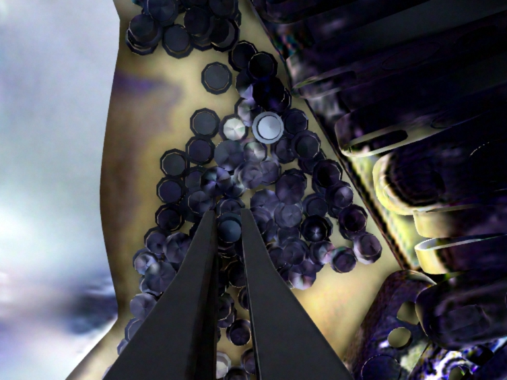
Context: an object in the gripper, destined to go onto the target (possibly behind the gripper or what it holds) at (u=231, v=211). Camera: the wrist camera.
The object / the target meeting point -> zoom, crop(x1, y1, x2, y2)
crop(160, 170, 260, 270)
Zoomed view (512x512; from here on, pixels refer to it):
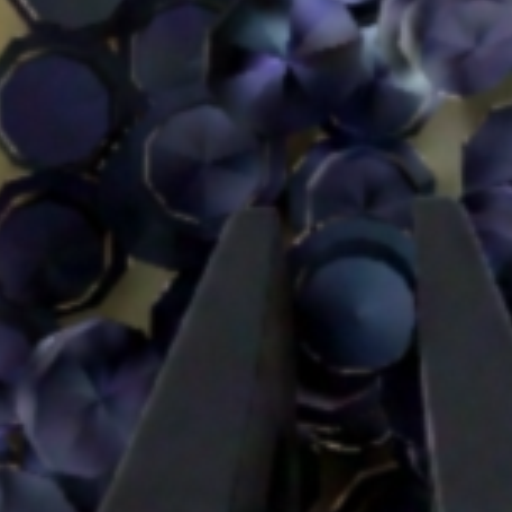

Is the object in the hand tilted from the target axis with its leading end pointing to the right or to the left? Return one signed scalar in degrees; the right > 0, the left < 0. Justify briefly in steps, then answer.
Leading end at [357, 293]
10 mm back along its center line: [355, 337]
If it were straight, that would be at [362, 330]
The difference has a component of 7.4 px to the left
At about 13.55 px/mm, that's 7.4 / 13.55 = 0.5 mm
Its tail end leans asin(0.5 / 10) = 3° that way, so its leading end points to the right
So: 3

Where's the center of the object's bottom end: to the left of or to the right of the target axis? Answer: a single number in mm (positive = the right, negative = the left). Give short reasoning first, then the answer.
Leading end at [357, 293], target at [364, 212]
Gap along the axis ≈ 7.8 mm
Pushed straight on, it lands at [354, 267]
Its miss has a component of 11.1 px to the left
Scale that way ≈ 11.93 px/mm
Offset = 11.1 / 11.93 = 0.9 mm
So: -0.9

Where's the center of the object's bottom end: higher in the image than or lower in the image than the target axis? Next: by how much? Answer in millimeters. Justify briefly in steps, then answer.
Leading end at [357, 293], target at [364, 212]
Gap along the axis ≈ 7.8 mm
Pushed straight on, it lands at [354, 267]
Its miss has a component of 54.7 px toward the bottom of the picture
Scale that way ≈ 11.66 px/mm
Offset = 54.7 / 11.66 = 4.7 mm
So: 4.7 mm lower
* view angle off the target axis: 14°
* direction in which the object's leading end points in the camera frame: [-0.05, -0.22, 0.97]
